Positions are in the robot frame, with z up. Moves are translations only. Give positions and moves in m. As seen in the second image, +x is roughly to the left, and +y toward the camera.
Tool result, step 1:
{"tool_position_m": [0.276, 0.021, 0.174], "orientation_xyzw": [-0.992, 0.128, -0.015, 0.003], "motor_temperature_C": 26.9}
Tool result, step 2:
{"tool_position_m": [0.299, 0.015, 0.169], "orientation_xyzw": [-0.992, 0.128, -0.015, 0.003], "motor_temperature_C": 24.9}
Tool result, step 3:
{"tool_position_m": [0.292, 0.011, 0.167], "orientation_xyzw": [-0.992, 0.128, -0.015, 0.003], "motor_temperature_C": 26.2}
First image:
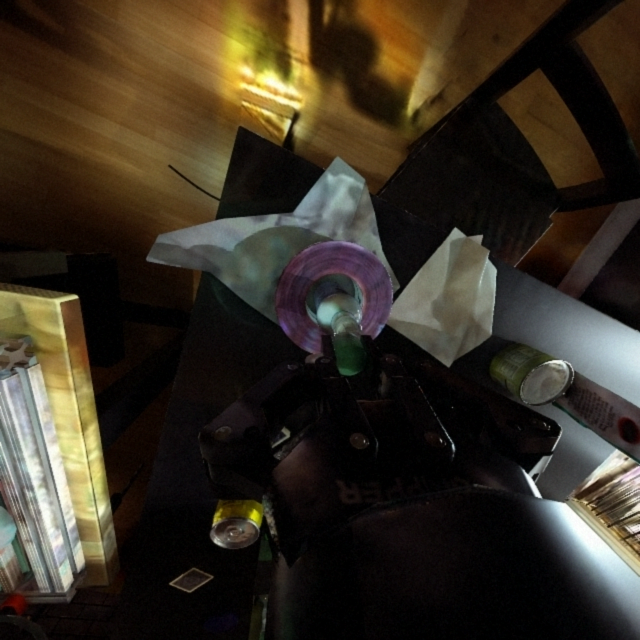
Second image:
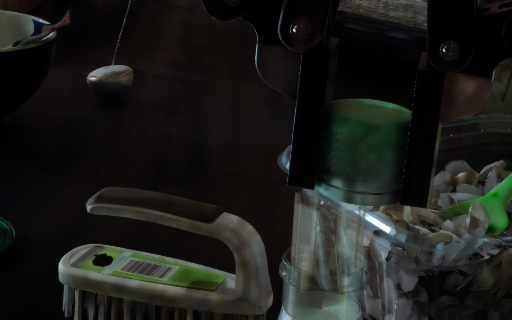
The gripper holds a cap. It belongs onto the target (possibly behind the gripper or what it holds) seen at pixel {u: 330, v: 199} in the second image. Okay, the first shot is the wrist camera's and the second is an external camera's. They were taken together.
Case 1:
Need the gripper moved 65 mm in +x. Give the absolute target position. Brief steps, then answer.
Now at [0.292, 0.011, 0.167]
Move by [0.065, 0.000, 0.000]
x: 0.292 + 0.065 = 0.357
y: 0.011 + 0.000 = 0.011
z: 0.167 + 0.000 = 0.167
=> [0.357, 0.011, 0.167]
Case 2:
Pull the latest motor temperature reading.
26.2 C
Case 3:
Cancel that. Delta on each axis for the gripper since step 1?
[0.016, -0.010, -0.007]
